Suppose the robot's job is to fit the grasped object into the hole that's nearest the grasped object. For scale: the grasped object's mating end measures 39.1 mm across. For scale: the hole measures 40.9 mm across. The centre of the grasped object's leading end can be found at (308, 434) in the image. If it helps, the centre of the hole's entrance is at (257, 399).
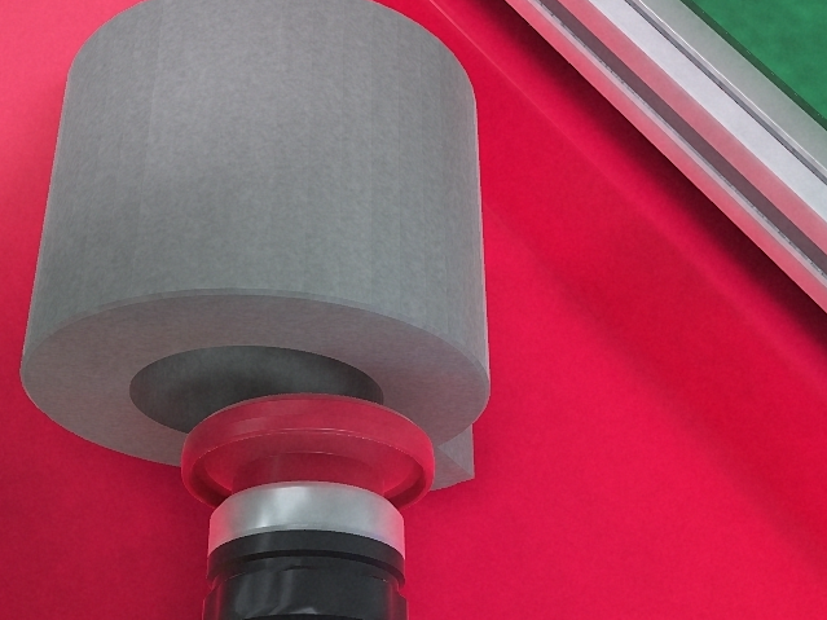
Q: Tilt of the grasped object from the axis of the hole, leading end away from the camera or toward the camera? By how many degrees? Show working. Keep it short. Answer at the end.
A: Leading end at (308, 434)
20 mm back along its center line: (306, 558)
If it were straight, that would be at (304, 561)
The difference has a component of 2.2 px toward the camera
At about 1.82 px/mm, that's 2.2 / 1.82 = 1.2 mm
Its back end leans asin(1.2 / 20) = 3° that way, so its leading end points away from the camera
So: 3° away

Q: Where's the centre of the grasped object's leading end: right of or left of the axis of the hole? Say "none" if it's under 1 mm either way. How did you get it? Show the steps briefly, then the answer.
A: Leading end at (308, 434), hole at (257, 399)
Gap along the axis ≈ 6.4 mm
Pushed straight in, it lands at (309, 396)
Its miss has a component of 52.6 px right
Scale that way ≈ 6.22 px/mm
Offset = 52.6 / 6.22 = 8.5 mm
So: right

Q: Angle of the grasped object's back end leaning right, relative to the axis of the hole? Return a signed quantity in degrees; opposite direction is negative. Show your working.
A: Leading end at (308, 434)
20 mm back along its center line: (306, 558)
If it were straight, that would be at (304, 561)
The difference has a component of 1.4 px right
At about 6.71 px/mm, that's 1.4 / 6.71 = 0.2 mm
Its back end leans asin(0.2 / 20) = 1° that way, so its leading end points left
So: 1

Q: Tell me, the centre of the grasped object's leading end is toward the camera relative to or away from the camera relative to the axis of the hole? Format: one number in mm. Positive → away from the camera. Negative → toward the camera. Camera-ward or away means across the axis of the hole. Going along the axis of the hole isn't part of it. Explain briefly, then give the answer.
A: Leading end at (308, 434), hole at (257, 399)
Gap along the axis ≈ 6.4 mm
Pushed straight in, it lands at (309, 396)
Its miss has a component of 4.8 px toward the camera
Scale that way ≈ 2.4 px/mm
Offset = 4.8 / 2.4 = 2.0 mm
So: -2.0

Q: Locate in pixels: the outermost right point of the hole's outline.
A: (383, 404)

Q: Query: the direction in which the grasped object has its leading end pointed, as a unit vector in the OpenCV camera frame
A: [0.00, -0.84, 0.55]
